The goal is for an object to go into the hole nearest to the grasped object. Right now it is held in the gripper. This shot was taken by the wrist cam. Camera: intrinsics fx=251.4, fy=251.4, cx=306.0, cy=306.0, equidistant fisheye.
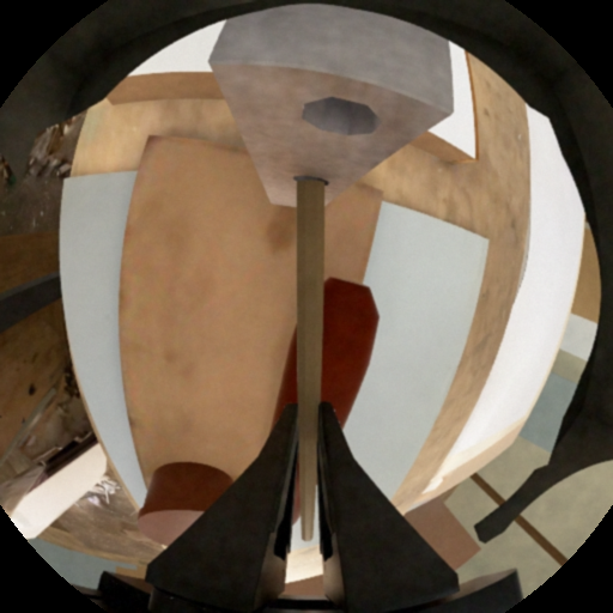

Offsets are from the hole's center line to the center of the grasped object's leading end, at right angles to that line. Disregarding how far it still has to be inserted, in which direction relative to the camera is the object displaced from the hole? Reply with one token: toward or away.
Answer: toward

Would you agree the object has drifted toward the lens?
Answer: Yes

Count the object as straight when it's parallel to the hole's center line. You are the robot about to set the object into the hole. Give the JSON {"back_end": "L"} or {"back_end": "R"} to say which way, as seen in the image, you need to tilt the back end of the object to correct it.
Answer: {"back_end": "L"}
